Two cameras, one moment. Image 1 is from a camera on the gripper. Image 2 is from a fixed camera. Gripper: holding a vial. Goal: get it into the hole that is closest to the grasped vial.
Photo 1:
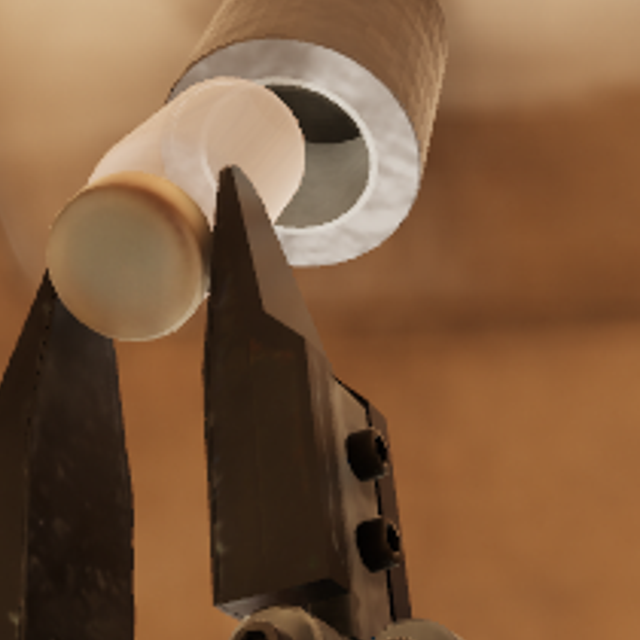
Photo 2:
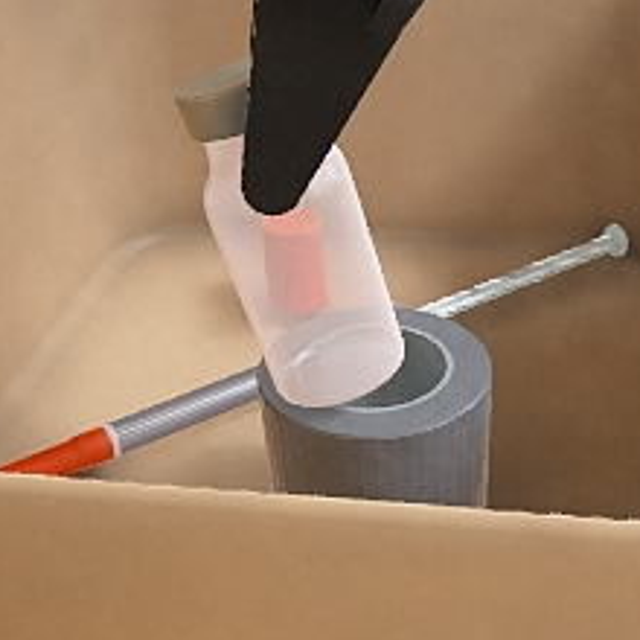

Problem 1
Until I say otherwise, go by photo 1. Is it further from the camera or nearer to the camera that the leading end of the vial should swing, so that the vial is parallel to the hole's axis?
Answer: Nearer
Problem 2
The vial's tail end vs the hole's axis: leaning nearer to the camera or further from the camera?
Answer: Nearer
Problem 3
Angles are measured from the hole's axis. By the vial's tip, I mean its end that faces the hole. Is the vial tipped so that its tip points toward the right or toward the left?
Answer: Its tip points toward the right.
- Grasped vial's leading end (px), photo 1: [233, 148]
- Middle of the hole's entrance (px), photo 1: [287, 158]
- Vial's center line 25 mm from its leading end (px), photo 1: [187, 197]
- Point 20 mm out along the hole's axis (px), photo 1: [258, 230]
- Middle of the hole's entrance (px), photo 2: [373, 365]
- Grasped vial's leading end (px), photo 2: [342, 373]
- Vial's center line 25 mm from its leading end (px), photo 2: [295, 240]
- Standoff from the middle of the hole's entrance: 2.8 mm
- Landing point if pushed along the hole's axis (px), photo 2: [343, 386]
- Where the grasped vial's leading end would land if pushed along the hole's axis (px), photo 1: [238, 139]
